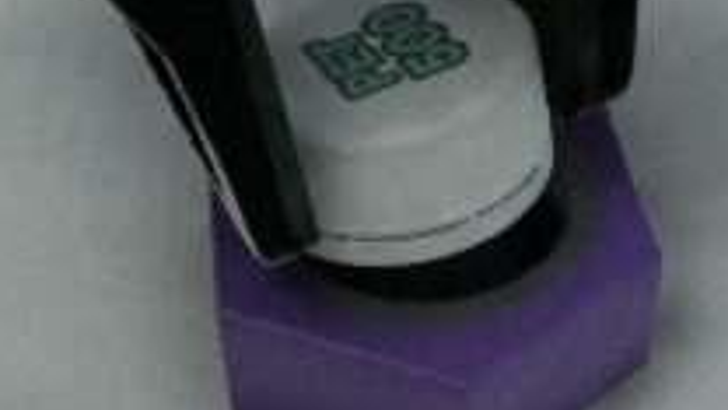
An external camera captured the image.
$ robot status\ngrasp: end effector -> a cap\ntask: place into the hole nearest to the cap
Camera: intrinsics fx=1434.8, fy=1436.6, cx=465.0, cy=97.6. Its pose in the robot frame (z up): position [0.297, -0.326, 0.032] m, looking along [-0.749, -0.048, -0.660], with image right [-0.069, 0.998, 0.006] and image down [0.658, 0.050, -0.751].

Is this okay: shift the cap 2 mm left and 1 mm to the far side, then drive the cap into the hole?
Not yet. That move goes the wrong way. Swing the cap's upper end 8° right and 6° to the near side, pivoting on its bottom. Shift the cap 2 mm right and 1 mm to the far side. Then slide it straight in.
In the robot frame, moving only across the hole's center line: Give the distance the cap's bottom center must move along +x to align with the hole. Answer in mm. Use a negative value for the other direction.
-1
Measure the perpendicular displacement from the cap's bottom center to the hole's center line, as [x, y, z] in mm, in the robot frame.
[-0.8, 1.7, 0.0]
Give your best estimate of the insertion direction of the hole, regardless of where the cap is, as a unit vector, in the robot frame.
[0.00, 0.00, -1.00]
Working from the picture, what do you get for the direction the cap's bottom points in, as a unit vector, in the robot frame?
[0.10, 0.14, -0.98]
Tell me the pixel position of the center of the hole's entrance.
x=424, y=188
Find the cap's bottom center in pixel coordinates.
x=406, y=167
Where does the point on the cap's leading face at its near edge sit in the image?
x=405, y=265
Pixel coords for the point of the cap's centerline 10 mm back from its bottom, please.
x=390, y=88
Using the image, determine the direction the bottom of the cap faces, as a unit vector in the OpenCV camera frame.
[0.13, 0.81, 0.57]
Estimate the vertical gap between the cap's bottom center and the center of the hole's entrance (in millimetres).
4 mm
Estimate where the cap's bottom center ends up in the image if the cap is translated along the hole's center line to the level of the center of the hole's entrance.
x=407, y=193
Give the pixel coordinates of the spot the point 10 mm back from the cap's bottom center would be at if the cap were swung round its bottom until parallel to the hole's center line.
x=404, y=94
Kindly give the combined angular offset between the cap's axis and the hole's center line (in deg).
10°
